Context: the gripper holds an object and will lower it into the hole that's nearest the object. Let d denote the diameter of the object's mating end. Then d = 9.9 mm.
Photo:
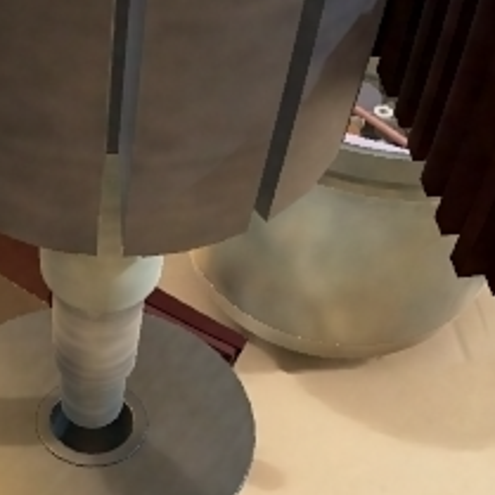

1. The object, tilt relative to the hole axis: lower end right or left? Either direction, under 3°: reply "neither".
neither

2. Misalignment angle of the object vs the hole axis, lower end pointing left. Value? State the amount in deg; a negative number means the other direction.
0.8

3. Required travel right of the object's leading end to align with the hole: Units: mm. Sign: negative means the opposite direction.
0.1

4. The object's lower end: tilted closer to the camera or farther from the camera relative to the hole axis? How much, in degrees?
farther, 7.7°

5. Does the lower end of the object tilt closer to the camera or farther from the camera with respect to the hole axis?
farther

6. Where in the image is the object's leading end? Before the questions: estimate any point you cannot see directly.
(91, 404)

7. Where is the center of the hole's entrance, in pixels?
(91, 420)

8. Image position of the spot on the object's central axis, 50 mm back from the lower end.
(102, 239)

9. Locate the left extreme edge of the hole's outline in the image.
(50, 418)

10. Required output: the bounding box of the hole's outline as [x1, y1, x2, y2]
[50, 388, 132, 453]

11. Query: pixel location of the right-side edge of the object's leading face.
(122, 405)

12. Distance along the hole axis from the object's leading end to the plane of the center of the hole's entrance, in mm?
5.6 mm

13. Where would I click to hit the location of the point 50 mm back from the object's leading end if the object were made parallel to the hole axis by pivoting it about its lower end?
(98, 199)

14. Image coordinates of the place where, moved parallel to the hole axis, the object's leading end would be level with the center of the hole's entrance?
(91, 420)
